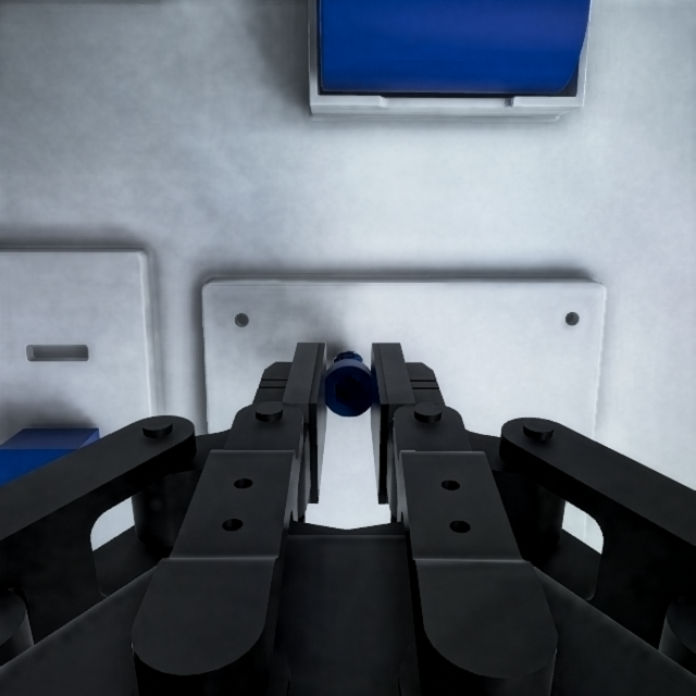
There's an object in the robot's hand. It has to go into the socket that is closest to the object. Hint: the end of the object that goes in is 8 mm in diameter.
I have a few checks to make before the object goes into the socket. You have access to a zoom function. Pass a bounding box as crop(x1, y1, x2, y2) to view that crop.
crop(290, 330, 400, 440)
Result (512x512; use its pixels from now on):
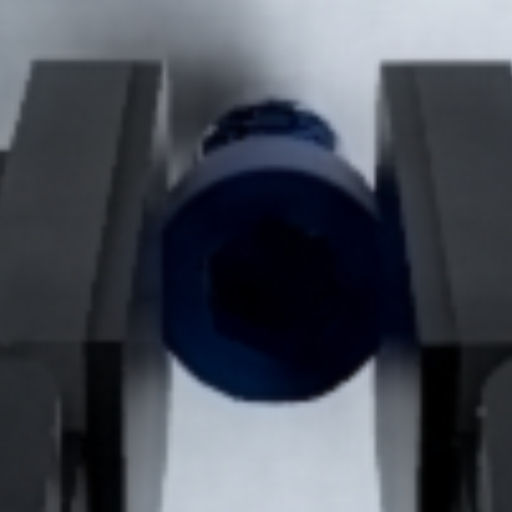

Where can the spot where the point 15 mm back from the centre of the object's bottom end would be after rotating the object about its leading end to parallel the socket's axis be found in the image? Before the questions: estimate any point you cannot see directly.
(274, 234)

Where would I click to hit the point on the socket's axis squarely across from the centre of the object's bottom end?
(269, 175)

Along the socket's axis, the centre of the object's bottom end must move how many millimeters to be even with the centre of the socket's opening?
Can't tell exactly when looking along the axis: roughly 0 to 10 mm. A look from the side would help.

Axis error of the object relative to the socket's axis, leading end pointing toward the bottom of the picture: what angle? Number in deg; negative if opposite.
2

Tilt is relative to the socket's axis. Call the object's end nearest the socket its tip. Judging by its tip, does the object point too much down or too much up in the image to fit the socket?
down

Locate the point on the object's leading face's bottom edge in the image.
(268, 234)

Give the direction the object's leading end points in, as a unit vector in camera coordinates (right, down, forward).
[-0.01, -0.19, 0.98]

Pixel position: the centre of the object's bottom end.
(268, 168)

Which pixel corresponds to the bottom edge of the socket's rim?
(269, 244)

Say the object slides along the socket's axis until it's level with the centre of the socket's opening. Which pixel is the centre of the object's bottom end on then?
(267, 165)
